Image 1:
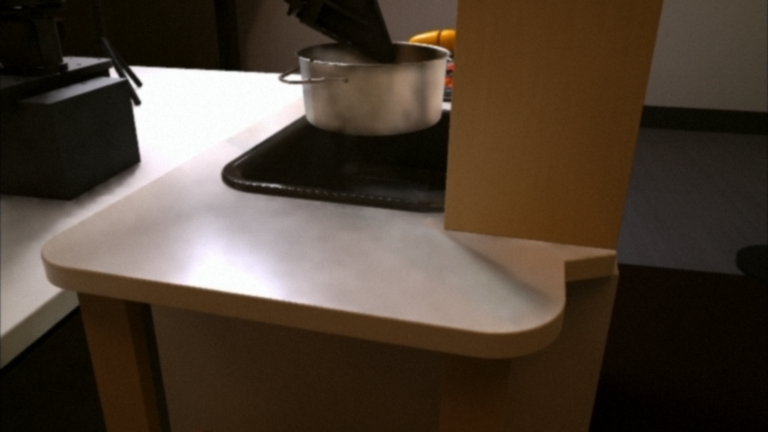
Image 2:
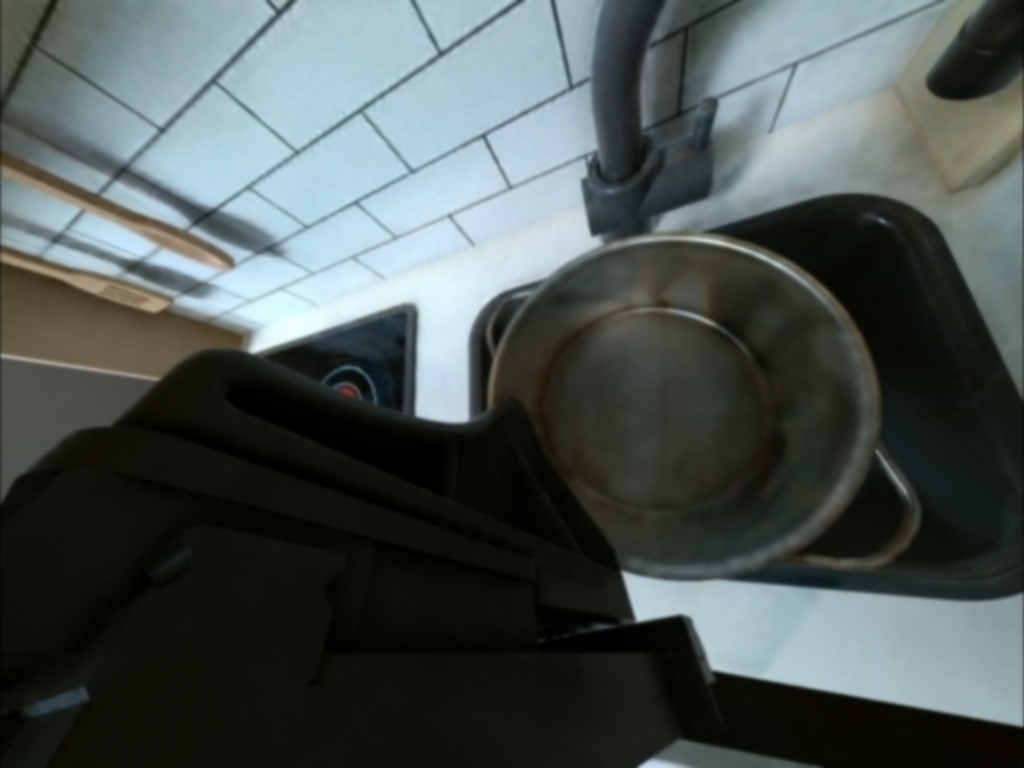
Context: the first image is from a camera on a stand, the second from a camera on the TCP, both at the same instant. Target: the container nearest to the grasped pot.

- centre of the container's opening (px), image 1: (381, 140)
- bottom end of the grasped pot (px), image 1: (373, 118)
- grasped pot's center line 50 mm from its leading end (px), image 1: (373, 55)
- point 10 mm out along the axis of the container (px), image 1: (381, 128)
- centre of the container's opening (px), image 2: (658, 391)
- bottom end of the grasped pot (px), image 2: (641, 406)
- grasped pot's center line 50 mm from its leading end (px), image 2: (637, 389)
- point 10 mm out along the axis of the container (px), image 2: (658, 388)
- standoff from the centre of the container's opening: 14.9 mm
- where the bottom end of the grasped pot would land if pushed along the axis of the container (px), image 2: (642, 410)
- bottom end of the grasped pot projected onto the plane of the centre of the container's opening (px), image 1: (373, 136)
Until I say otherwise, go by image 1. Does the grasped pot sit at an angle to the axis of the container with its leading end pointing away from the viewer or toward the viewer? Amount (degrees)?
0°
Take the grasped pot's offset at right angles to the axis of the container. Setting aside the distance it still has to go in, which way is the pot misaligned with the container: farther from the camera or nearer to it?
Farther
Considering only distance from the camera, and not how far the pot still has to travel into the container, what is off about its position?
It is too far from the camera
